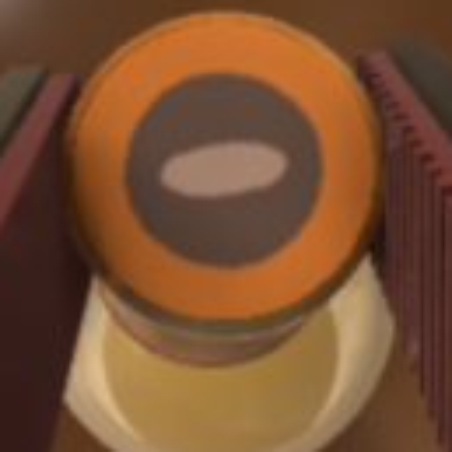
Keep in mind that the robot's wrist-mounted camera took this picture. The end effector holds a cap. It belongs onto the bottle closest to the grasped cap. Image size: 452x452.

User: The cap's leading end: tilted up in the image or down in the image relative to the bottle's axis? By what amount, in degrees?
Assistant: 5° up

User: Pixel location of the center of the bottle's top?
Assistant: (211, 239)

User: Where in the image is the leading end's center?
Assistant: (226, 191)

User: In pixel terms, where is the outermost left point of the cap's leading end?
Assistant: (77, 191)

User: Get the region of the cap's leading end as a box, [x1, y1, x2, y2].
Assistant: [77, 46, 375, 340]

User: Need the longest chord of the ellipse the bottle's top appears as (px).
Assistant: 239

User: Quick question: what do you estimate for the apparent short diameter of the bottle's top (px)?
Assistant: 231

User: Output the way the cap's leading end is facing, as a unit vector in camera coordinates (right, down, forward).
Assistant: [0.00, 0.09, 1.00]

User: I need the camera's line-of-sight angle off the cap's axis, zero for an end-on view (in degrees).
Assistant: 9

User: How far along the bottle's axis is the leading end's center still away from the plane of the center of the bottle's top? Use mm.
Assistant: Unclear when looking along the axis: probably 24 to 41 mm. A side view would settle it.

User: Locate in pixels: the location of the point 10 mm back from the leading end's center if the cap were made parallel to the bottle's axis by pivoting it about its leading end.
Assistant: (226, 167)

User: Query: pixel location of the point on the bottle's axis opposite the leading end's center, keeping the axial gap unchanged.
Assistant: (206, 175)

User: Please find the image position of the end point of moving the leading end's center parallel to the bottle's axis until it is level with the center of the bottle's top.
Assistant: (227, 251)
